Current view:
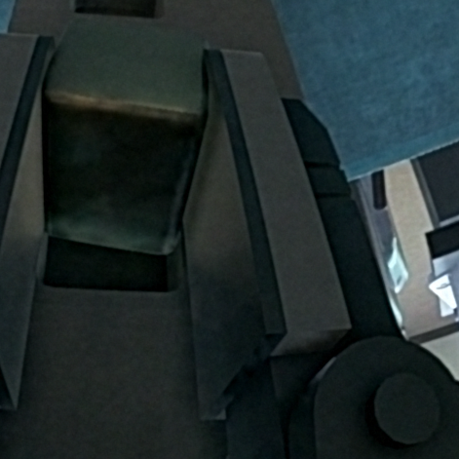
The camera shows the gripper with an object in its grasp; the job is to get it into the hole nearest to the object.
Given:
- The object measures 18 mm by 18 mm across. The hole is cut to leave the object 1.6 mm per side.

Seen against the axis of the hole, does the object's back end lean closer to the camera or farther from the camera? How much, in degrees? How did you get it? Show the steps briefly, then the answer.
If it were straight, the object would be seen about 32° from end-on
It's seen about 43° from end-on
Its back end leans 43 - 32 = 11° farther from the camera, so its leading end points closer to the camera
Answer: 11° farther
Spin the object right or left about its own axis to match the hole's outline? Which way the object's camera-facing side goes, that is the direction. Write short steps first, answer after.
Across its leading end, its midline runs from (52, 188) to (178, 209)
Matched to the hole, that would run from (50, 194) to (178, 202)
So it's rolled about 8° left
Answer: right
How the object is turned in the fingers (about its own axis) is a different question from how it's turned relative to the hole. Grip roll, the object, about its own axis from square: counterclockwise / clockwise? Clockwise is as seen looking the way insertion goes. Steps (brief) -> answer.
Across its leading end, its midline runs from (52, 188) to (178, 209)
Square in the fingers, that would run from (50, 194) to (178, 203)
So it's rolled about 7° clockwise
Answer: clockwise
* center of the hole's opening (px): (111, 226)
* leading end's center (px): (114, 199)
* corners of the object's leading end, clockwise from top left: (66, 147), (181, 166), (174, 259), (36, 236)
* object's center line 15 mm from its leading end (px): (124, 114)
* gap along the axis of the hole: 7.7 mm
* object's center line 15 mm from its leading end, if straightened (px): (124, 131)
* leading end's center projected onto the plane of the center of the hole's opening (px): (111, 225)
